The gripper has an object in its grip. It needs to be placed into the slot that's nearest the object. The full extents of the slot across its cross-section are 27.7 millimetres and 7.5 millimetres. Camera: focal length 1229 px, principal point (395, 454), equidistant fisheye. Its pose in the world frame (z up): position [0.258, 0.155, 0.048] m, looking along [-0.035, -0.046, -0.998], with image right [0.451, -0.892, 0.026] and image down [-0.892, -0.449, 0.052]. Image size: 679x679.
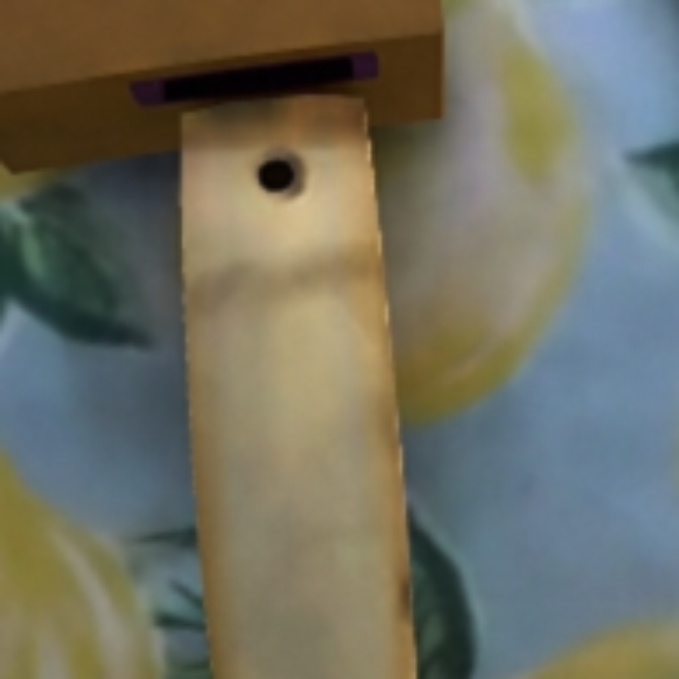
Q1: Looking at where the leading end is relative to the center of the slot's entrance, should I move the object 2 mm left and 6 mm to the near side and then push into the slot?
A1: Not yet. Swing the object's rear end 4° to the far side, pivoting on its leading end. Turn it 3° counterclockwise, as seen from its rear end. Then make that move, and push it straight in.

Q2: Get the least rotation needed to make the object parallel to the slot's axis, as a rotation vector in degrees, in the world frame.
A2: [2, -4, 0]

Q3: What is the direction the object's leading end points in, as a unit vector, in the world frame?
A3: [0.81, 0.52, -0.27]

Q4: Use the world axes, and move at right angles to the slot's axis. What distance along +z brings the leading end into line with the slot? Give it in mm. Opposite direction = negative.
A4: 6

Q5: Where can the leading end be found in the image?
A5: (268, 105)

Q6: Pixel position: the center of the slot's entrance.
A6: (254, 79)

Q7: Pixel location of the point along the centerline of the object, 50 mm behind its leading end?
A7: (295, 443)

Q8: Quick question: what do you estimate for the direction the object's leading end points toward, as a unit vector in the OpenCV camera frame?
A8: [-0.10, -0.97, 0.22]

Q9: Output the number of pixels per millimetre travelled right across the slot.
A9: 7.2

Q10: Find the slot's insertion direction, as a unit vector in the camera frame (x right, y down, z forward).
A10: [-0.10, -0.98, 0.14]

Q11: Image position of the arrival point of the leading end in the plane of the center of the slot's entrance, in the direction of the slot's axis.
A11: (268, 96)
